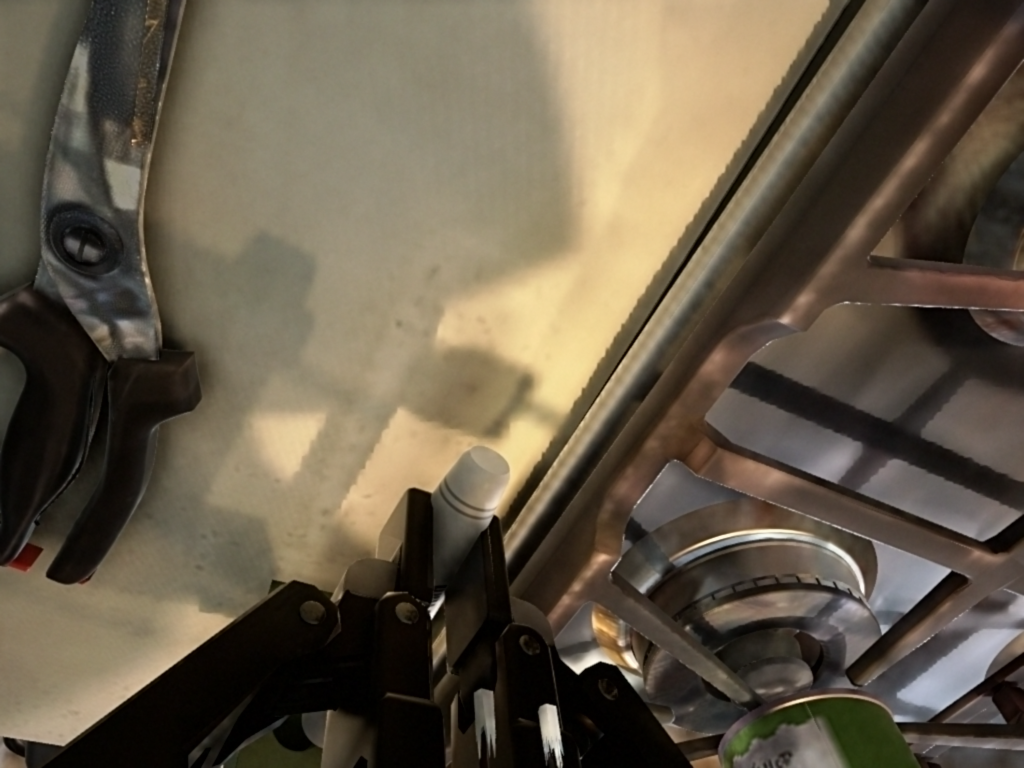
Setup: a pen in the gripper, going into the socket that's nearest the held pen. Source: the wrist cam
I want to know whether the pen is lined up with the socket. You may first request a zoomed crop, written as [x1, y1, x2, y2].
[220, 568, 420, 768]
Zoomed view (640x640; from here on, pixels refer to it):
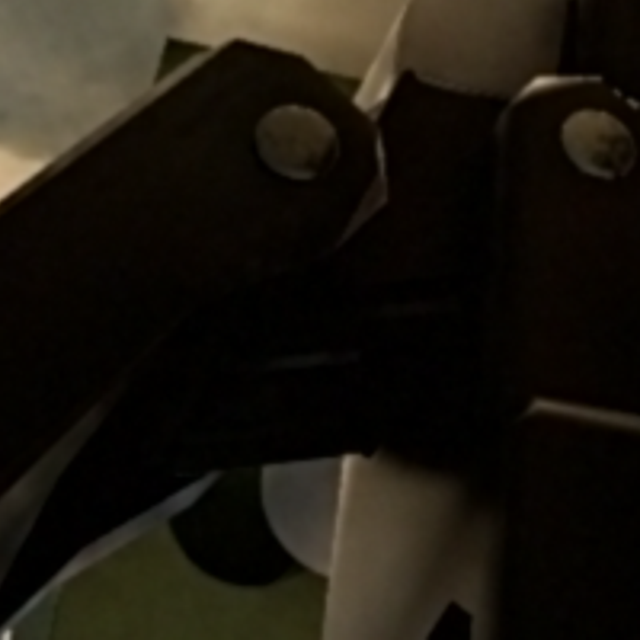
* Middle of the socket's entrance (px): (266, 474)
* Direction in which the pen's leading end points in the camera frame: [-0.47, 0.80, 0.37]
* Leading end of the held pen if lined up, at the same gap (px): (281, 465)
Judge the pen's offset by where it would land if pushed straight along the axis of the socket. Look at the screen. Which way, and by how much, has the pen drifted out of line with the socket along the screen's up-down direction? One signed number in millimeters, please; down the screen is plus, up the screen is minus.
+2 mm
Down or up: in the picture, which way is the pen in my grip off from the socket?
down
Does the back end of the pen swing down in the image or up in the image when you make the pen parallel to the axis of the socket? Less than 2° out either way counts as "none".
Down
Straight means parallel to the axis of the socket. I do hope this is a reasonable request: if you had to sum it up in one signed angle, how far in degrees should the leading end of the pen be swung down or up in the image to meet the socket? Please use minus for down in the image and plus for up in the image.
+27°
